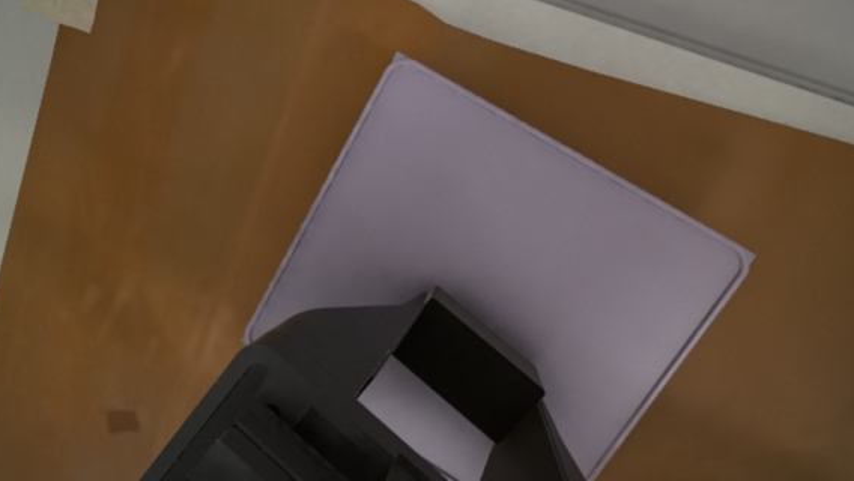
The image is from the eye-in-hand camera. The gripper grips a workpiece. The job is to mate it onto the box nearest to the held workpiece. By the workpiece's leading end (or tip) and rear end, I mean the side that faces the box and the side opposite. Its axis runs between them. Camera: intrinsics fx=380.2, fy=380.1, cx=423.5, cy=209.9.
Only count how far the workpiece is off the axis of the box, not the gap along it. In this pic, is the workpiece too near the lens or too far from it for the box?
Too far

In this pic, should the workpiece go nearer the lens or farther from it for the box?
Nearer

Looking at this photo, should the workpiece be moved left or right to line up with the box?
It should be moved right.

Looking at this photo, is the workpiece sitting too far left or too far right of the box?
It's sitting too far left.

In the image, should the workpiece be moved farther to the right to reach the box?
Yes

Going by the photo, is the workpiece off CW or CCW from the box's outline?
It's off 8° CW.
